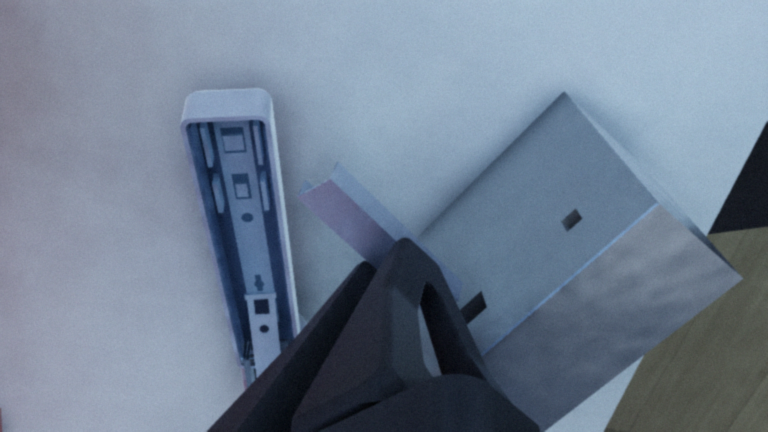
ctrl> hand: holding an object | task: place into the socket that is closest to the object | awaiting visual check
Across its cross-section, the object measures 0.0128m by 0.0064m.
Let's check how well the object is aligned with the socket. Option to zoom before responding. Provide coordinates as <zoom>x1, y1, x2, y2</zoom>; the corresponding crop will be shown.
<zoom>250, 152, 530, 432</zoom>
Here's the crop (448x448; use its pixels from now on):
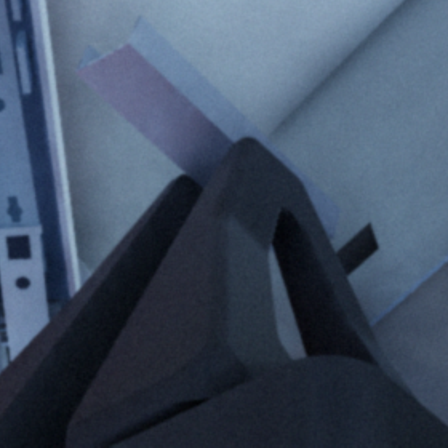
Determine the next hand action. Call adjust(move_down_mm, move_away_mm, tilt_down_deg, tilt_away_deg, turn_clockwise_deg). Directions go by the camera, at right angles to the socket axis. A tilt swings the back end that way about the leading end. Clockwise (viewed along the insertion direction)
adjust(0.1, -0.1, 8, 2, -24)
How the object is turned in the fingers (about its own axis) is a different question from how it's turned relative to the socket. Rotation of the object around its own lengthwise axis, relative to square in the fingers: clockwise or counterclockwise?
Clockwise
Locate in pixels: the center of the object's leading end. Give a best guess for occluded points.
[309, 233]
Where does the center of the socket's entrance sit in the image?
[347, 259]
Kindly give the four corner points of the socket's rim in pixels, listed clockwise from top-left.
[317, 269], [370, 221], [379, 248], [324, 297]
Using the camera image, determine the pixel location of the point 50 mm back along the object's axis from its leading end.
[111, 48]
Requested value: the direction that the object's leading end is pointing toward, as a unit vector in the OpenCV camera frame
[0.65, 0.63, 0.42]
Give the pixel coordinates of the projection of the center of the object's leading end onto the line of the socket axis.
[308, 233]
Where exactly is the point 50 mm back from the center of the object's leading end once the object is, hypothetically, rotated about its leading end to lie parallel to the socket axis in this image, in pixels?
[80, 82]
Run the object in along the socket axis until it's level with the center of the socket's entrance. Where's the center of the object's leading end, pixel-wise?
[347, 258]
